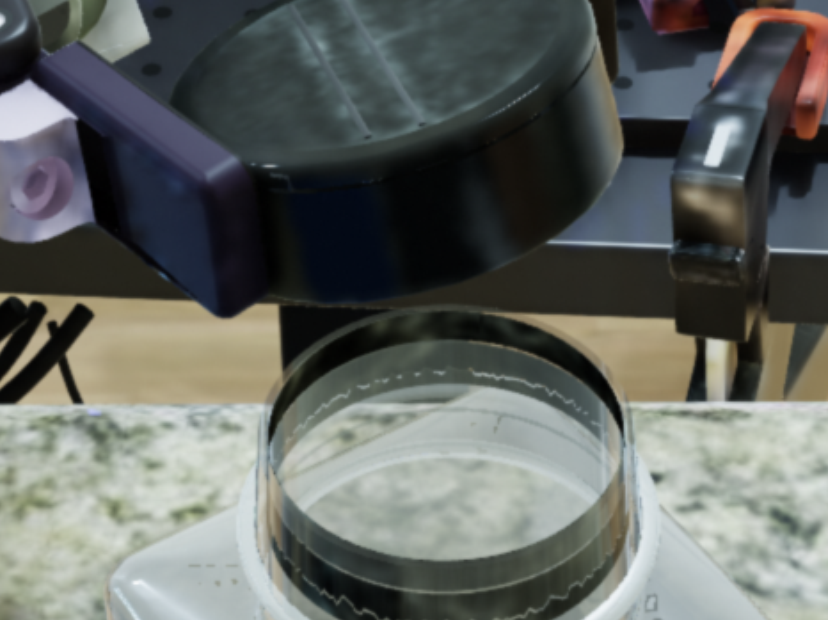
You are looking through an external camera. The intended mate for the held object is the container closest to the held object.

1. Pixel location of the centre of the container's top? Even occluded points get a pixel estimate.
(445, 430)
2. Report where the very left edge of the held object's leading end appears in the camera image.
(204, 232)
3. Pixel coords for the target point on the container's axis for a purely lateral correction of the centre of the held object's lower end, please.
(441, 267)
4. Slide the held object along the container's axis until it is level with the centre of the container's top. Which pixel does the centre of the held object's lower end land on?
(418, 349)
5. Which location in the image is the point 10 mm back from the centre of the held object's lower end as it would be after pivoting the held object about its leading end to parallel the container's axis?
(410, 126)
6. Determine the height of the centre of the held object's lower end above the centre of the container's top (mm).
28.0
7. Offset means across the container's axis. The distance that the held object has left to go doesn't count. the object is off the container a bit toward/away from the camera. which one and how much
away, 15.5 mm
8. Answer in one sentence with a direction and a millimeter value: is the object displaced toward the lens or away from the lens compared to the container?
It is displaced 15.5 mm away from the lens.
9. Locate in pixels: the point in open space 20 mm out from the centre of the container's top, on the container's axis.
(442, 315)
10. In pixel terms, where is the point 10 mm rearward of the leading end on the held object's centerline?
(393, 119)
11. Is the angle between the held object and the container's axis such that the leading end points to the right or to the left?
right
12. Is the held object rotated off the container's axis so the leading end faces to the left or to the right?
right
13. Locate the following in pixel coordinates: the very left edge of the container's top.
(254, 435)
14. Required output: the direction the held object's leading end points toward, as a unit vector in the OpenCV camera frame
[0.25, 0.86, 0.46]
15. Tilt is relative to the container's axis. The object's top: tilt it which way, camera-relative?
Toward the camera.
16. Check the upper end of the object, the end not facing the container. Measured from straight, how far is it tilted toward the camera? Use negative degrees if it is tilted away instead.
-11°
